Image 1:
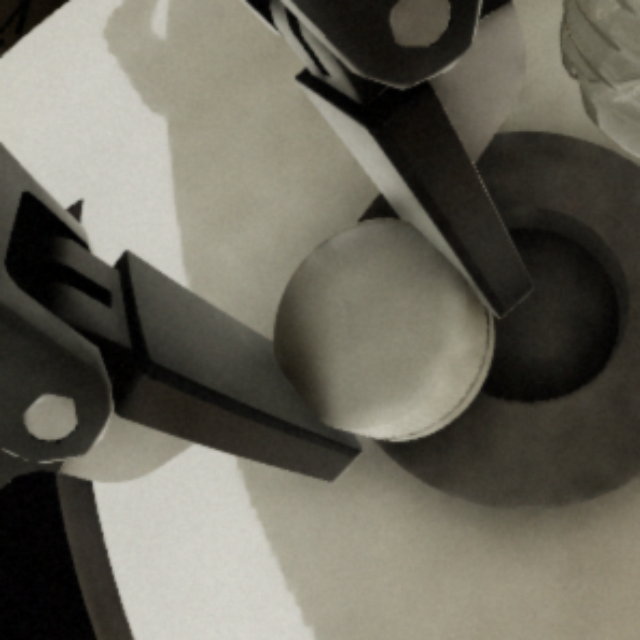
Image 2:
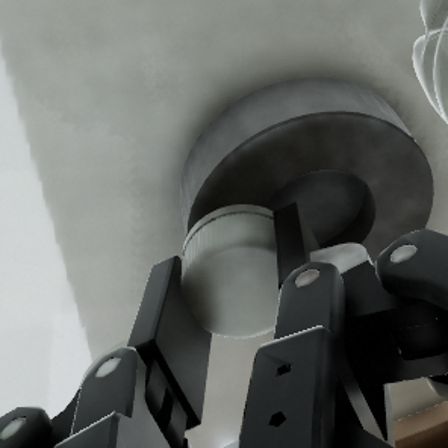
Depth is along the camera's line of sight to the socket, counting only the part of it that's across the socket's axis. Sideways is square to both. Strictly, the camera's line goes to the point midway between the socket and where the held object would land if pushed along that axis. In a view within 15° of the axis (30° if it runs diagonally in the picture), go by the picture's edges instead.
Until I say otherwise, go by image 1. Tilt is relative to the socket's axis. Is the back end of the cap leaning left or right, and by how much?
Left, 8.3°
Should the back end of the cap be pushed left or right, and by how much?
Right, 8.3°
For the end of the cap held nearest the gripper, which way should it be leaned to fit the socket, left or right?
right
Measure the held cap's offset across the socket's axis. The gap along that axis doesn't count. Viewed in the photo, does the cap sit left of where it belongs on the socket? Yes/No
Yes
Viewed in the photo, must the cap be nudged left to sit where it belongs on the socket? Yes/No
No
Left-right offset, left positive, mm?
22 mm
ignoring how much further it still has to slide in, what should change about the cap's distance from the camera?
make it farther
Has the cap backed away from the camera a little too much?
No
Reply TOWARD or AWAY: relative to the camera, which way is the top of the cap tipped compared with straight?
AWAY
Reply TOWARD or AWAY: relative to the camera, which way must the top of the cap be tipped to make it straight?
TOWARD
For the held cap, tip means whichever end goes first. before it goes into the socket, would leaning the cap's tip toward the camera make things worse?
yes
